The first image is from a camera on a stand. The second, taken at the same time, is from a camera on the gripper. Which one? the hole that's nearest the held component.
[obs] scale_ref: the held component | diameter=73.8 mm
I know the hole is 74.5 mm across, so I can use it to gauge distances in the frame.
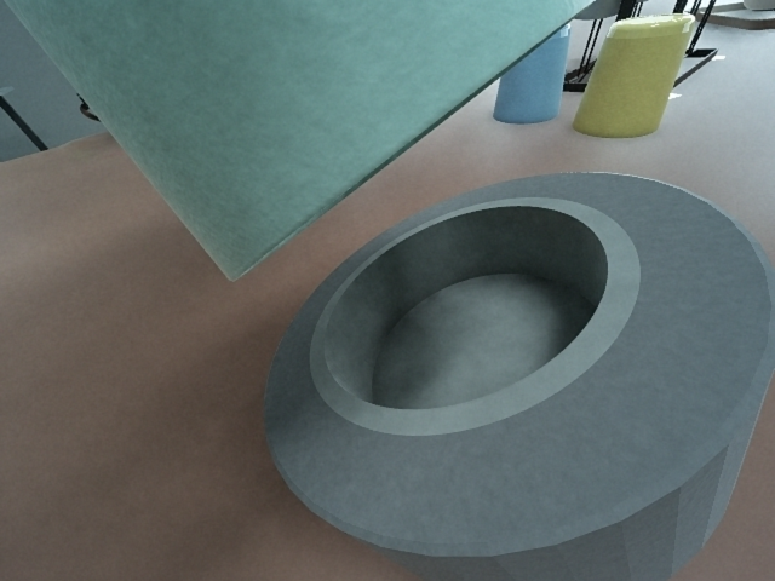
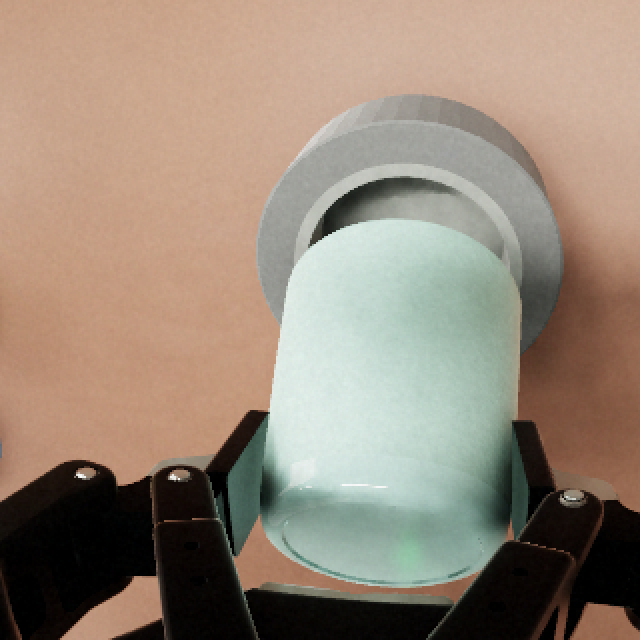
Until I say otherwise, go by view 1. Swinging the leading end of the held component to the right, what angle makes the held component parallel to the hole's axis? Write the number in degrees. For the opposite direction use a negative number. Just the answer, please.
-8
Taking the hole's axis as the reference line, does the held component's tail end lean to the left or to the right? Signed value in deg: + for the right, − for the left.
-8
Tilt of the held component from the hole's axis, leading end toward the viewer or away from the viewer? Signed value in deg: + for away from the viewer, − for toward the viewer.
-11
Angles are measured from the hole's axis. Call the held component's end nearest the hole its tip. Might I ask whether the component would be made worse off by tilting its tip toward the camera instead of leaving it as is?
Yes
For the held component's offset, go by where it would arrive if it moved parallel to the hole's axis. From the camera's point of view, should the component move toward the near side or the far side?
Toward the far side.
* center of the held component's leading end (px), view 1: (385, 165)
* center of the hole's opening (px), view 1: (439, 282)
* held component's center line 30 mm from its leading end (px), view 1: (284, 11)
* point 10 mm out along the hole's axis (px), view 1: (424, 253)
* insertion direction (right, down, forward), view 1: [0.46, 0.73, 0.51]
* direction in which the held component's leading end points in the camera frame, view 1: [0.58, 0.75, 0.31]
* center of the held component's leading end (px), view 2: (403, 312)
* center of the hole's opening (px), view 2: (406, 273)
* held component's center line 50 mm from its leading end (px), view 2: (390, 445)
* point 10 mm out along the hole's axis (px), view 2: (404, 286)
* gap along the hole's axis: 34 mm
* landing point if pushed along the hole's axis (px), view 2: (410, 263)
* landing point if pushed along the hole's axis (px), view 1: (445, 288)
